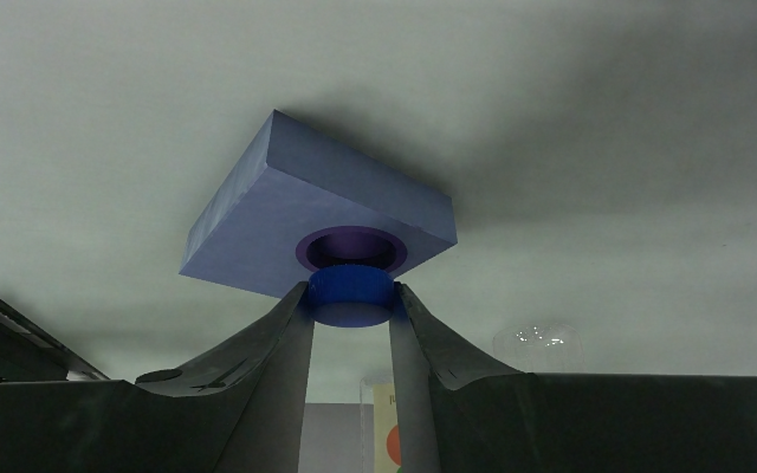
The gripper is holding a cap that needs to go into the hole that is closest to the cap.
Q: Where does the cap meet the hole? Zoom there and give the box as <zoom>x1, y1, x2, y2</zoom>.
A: <zoom>270, 170, 460, 360</zoom>
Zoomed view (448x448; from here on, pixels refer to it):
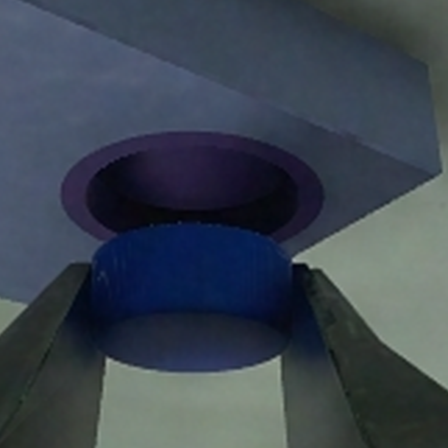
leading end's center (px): [193, 266]
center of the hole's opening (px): [193, 202]
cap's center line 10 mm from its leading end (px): [191, 329]
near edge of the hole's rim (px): [193, 145]
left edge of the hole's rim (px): [84, 201]
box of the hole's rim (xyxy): [84, 145, 300, 249]
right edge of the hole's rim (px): [300, 203]
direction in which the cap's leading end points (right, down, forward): [-0.01, -0.87, 0.49]
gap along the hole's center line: 10 mm
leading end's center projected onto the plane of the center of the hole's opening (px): [193, 209]
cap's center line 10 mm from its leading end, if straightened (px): [192, 328]
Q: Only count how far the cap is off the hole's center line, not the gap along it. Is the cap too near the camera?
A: No
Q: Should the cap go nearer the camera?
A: Yes
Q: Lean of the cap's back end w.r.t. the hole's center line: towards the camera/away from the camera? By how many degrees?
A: 2 degrees away
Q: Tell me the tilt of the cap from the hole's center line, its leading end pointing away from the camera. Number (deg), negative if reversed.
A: -2
